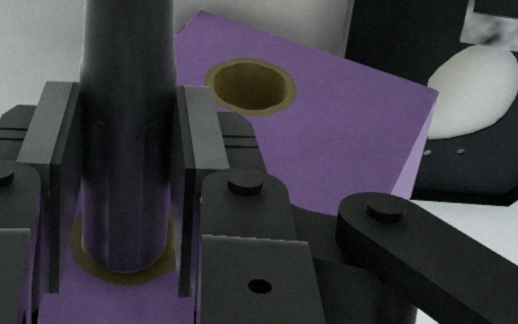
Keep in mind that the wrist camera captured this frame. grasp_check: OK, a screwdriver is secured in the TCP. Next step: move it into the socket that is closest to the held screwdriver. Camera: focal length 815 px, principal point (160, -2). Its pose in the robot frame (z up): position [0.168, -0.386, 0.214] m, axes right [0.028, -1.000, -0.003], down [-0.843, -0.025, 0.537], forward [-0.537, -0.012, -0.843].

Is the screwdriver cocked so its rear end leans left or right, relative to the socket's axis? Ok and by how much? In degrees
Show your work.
Leading end at (124, 246)
50 mm back along its center line: (128, 59)
If it were straight, that would be at (126, 58)
The difference has a component of 1.7 px right
At about 5.52 px/mm, that's 1.7 / 5.52 = 0.3 mm
Its rear end leans asin(0.3 / 50) = 0° that way
Final answer: 0 degrees
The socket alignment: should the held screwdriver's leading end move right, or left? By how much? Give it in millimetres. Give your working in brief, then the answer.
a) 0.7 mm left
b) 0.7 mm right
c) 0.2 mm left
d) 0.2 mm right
Leading end at (124, 246), socket at (128, 237)
Gap along the axis ≈ 0.8 mm
Pushed straight in, it lands at (124, 248)
Its miss has a component of 3.4 px left
Scale that way ≈ 4.62 px/mm
Offset = 3.4 / 4.62 = 0.7 mm
Final answer: b
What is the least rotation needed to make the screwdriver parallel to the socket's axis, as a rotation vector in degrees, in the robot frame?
[0, 0, 0]
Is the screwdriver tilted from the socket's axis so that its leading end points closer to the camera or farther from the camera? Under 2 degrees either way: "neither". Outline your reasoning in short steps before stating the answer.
Leading end at (124, 246)
50 mm back along its center line: (128, 59)
If it were straight, that would be at (126, 58)
The difference has a component of 1.0 px closer to the camera
At about 3.31 px/mm, that's 1.0 / 3.31 = 0.3 mm
Its rear end leans asin(0.3 / 50) = 0° that way
Final answer: neither
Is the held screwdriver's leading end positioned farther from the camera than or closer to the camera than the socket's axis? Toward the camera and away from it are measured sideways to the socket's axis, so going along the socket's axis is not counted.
closer
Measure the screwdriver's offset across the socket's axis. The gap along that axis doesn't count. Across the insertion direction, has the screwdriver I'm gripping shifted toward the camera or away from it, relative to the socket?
It has shifted toward the camera.
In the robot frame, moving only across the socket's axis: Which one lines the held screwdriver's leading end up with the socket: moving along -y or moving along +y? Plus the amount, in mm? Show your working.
Move right ≈ 0.7 mm, along [0.00, -1.00, -0.03]
Move farther from the camera ≈ 3.2 mm, along [0.00, 0.03, -1.00]
y: 0.7 × -1.0 + 3.2 × 0.03 = -0.6 mm
Final answer: -y, 0.6 mm
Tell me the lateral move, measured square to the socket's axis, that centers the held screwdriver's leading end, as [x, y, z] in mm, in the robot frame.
[0.0, -0.6, -3.2]
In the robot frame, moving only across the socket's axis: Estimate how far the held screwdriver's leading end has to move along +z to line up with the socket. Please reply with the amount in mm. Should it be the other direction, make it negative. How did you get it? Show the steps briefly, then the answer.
Move right ≈ 0.7 mm, along [0.00, -1.00, -0.03]
Move farther from the camera ≈ 3.2 mm, along [0.00, 0.03, -1.00]
z: 0.7 × -0.03 + 3.2 × -1.0 = -3.2 mm
Final answer: -3.2
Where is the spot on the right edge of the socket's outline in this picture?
(175, 237)
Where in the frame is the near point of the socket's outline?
(127, 276)
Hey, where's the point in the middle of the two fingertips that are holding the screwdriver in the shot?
(125, 145)
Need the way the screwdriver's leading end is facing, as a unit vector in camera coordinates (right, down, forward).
[-0.04, 0.84, 0.54]
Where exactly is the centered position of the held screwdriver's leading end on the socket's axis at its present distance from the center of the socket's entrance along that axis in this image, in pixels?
(128, 234)
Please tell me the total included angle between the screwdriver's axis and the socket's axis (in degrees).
1 degree
